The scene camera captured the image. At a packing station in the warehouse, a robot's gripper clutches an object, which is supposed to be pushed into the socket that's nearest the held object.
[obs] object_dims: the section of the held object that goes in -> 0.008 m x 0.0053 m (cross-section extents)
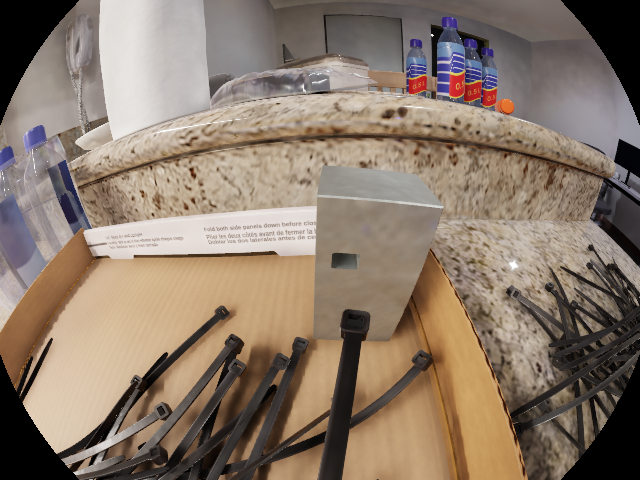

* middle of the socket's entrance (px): (345, 261)
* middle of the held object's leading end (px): (355, 313)
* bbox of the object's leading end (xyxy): [342, 307, 369, 318]
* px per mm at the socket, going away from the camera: 2.1
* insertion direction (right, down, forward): [0.06, -0.57, 0.82]
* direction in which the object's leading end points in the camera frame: [0.06, -0.57, 0.82]
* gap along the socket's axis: 24.7 mm
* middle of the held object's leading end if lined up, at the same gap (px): (346, 317)
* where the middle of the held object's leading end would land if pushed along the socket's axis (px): (351, 256)

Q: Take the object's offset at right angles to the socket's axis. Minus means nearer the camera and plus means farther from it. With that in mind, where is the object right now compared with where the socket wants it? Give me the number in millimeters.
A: -2.0 mm
